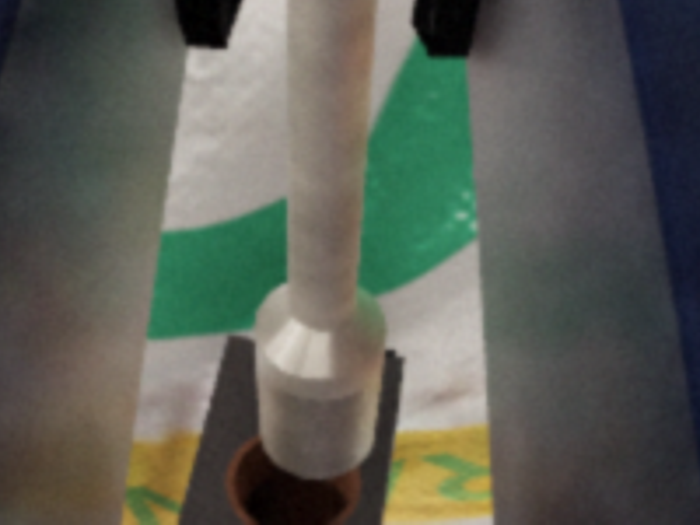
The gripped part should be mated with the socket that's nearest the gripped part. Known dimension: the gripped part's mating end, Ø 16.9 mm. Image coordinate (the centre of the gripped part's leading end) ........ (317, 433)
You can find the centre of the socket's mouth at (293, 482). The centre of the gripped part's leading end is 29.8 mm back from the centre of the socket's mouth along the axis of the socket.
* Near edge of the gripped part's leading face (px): (320, 480)
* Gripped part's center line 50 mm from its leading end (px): (322, 277)
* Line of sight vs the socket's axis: 21 degrees
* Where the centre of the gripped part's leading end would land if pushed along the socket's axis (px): (318, 496)
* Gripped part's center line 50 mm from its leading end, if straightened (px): (313, 271)
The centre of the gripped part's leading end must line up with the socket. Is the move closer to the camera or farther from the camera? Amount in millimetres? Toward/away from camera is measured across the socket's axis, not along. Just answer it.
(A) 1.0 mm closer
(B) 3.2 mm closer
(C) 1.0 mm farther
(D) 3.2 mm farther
D
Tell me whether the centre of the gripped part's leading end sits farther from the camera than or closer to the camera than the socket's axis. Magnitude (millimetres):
Closer, 3.2 mm
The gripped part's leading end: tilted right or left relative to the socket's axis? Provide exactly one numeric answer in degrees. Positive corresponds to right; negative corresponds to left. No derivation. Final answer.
-1
